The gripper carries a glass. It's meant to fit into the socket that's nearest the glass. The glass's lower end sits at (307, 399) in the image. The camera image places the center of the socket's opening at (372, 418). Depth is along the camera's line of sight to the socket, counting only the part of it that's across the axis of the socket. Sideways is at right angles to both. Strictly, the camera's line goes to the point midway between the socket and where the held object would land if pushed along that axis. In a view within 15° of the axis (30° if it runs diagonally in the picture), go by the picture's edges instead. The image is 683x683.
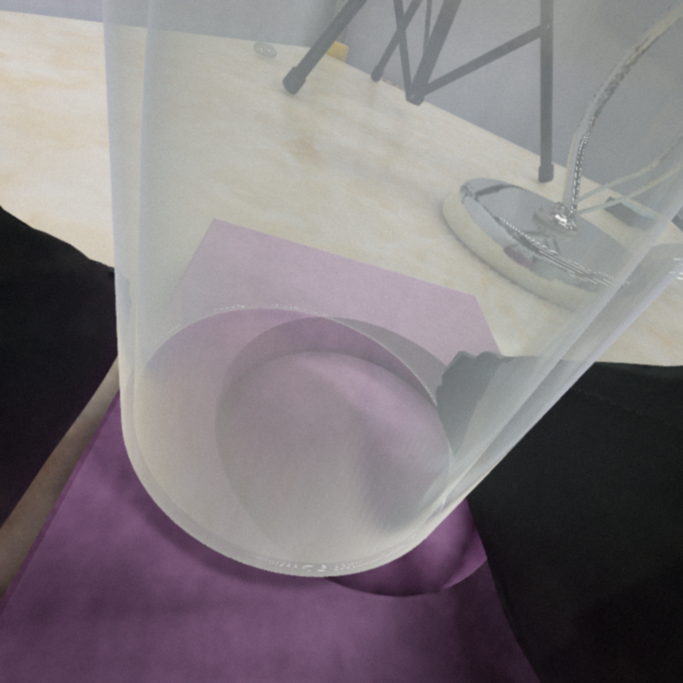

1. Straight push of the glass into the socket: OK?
Not yet. Swing the glass's back end 3° to the right and 5° nearer to the camera, pivoting on its bottom. Shift the glass 15 mm to the right and 8 mm further from the camera. Then guide it straight in.
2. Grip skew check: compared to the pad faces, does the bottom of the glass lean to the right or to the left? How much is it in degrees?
left, 1°
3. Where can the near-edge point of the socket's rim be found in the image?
(305, 568)
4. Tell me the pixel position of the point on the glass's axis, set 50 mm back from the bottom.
(402, 151)
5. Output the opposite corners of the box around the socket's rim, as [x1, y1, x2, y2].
[215, 316, 508, 596]
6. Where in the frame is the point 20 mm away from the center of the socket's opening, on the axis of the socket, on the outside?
(410, 361)
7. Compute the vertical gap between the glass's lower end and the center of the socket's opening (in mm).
4 mm
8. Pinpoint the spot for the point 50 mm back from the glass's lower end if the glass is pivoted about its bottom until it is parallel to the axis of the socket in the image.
(411, 163)
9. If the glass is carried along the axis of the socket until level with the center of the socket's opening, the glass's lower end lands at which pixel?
(302, 410)
